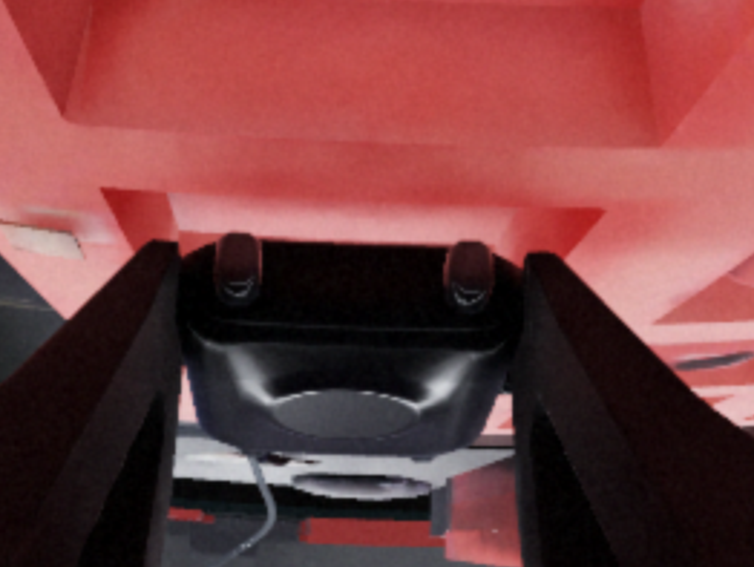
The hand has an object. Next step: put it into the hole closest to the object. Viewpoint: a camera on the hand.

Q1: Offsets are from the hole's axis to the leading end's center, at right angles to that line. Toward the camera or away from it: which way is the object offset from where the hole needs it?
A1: Toward

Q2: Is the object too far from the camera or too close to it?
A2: Too close to the camera, by 6.4 mm.

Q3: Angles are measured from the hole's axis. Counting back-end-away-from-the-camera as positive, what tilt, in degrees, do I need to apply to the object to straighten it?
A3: 15 degrees

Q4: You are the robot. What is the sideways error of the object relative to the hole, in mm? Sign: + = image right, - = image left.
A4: +0.6 mm

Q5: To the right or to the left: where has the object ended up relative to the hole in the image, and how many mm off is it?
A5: To the right, 0.6 mm

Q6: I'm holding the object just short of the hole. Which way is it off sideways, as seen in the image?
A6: Right.
